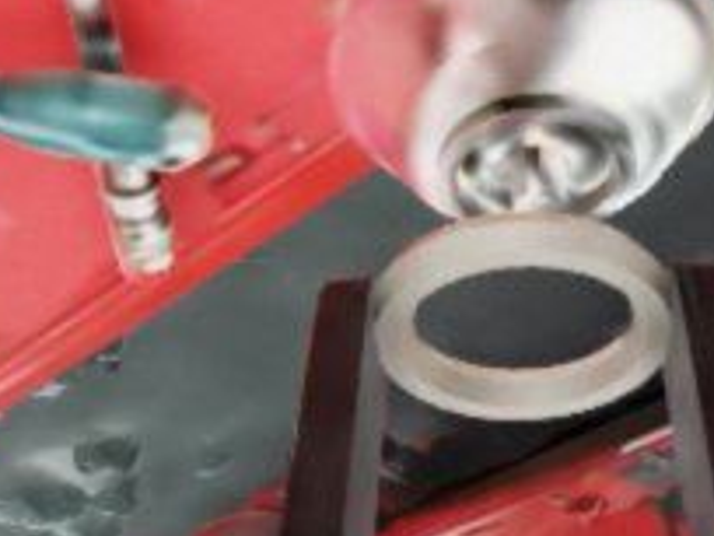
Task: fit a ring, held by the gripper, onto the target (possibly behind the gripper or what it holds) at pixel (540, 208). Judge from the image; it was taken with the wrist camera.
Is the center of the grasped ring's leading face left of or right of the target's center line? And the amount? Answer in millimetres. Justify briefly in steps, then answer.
Leading end at (522, 304), target at (540, 208)
Gap along the axis ≈ 14.6 mm
Pushed straight on, it lands at (517, 213)
Its miss has a component of 23.8 px left
Scale that way ≈ 6.94 px/mm
Offset = 23.8 / 6.94 = 3.4 mm
So: 3.4 mm left
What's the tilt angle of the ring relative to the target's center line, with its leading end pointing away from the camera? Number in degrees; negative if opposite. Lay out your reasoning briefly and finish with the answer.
If it were straight, the ring would be seen about 58° from end-on
It's seen about 56° from end-on
Its rear end leans 58 - 56 = 2° towards the camera, so its leading end points away from the camera
So: 2
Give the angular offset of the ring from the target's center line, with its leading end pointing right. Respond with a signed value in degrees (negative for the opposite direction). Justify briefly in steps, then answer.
Leading end at (522, 304)
10 mm back along its center line: (525, 375)
If it were straight, that would be at (526, 376)
The difference has a component of 1.6 px left
At about 8.04 px/mm, that's 1.6 / 8.04 = 0.2 mm
Its rear end leans asin(0.2 / 10) = 1° that way, so its leading end points right
So: 1
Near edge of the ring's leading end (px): (514, 206)
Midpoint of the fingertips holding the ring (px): (522, 302)
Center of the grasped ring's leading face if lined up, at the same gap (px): (548, 299)
